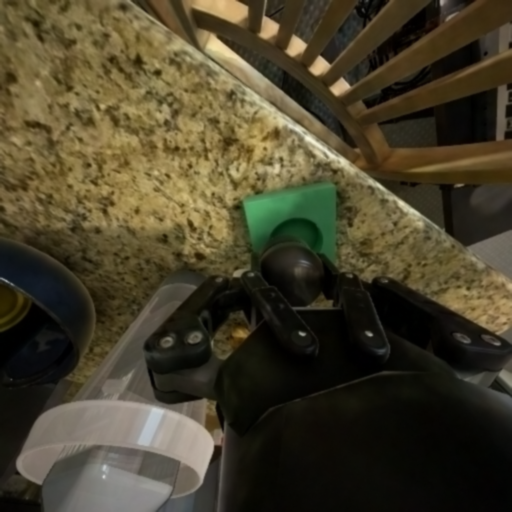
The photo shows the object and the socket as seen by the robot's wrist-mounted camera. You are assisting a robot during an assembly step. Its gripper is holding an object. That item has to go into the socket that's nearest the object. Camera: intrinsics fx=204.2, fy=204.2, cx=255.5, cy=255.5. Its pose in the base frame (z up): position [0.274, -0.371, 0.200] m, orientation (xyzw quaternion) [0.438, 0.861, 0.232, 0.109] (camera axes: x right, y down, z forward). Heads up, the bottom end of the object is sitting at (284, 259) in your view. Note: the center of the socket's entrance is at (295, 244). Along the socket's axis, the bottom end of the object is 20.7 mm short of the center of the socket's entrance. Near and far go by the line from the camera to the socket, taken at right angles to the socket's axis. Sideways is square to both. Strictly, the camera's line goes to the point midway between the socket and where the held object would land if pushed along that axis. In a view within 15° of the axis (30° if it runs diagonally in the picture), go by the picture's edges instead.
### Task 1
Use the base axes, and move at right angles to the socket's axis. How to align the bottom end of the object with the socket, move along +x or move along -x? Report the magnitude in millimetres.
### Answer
11.1 mm -x
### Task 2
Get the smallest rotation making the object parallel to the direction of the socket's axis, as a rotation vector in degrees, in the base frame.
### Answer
[0, 1, 0]
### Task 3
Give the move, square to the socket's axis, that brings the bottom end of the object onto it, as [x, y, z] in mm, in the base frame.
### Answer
[-11.1, 8.1, 0.0]
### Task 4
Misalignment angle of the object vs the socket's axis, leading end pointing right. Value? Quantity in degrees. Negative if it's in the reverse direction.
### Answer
-1
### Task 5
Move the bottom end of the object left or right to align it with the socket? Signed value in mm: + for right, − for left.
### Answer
+13.8
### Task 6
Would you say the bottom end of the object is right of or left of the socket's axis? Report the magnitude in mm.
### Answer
13.8 mm left
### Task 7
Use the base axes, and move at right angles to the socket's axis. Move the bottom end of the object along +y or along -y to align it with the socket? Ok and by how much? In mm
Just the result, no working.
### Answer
8.1 mm +y
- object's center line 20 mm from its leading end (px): (288, 271)
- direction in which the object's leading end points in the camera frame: [-0.03, -0.48, 0.88]
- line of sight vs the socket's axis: 29 degrees
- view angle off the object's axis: 31 degrees
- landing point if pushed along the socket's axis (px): (281, 248)
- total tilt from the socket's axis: 1 degree
